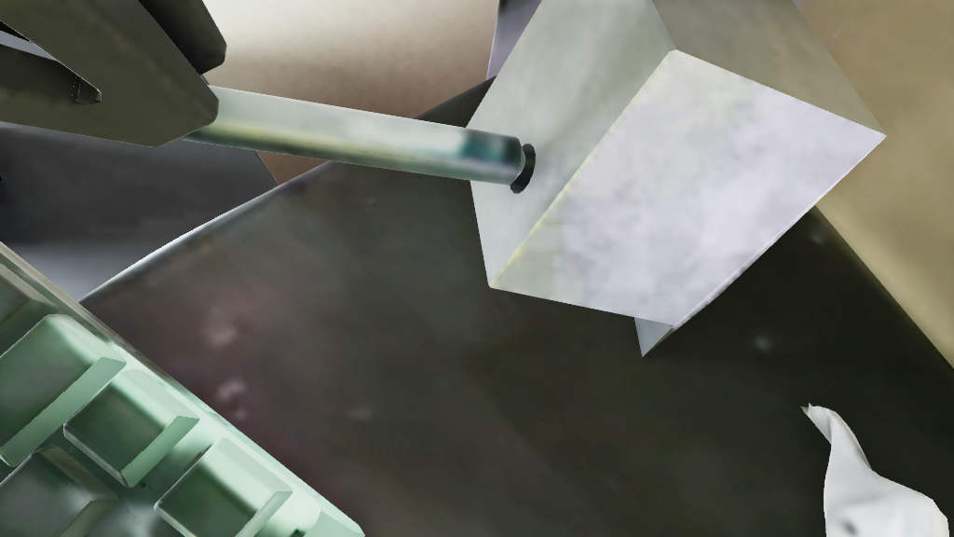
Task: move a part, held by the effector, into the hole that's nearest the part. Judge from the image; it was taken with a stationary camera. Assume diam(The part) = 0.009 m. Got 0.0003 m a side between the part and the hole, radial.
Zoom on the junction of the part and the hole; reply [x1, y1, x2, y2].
[350, 60, 590, 300]
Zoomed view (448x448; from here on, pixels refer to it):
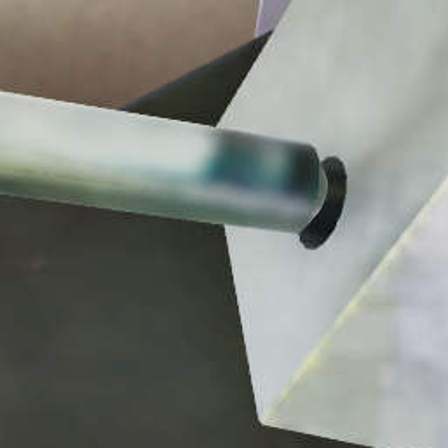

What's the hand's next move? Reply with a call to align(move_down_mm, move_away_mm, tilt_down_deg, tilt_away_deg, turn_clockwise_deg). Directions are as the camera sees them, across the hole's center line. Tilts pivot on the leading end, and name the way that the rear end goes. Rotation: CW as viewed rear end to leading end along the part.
align(1.0, 2.5, -7, -3, 0)

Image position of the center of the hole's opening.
(321, 203)

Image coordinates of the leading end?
(318, 191)

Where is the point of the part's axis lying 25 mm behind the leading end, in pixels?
(73, 154)

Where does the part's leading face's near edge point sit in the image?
(334, 196)

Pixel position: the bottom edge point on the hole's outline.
(307, 249)

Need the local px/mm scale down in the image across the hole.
9.9

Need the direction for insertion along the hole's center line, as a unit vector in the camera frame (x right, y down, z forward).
[0.89, 0.19, 0.42]

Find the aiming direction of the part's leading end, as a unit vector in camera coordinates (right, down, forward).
[0.93, 0.09, 0.36]

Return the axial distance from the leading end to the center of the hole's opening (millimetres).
2 mm

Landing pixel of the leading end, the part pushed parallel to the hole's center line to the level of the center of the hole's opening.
(335, 196)

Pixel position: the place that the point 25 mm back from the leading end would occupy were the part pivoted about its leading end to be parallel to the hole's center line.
(83, 123)

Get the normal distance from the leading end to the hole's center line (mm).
3 mm
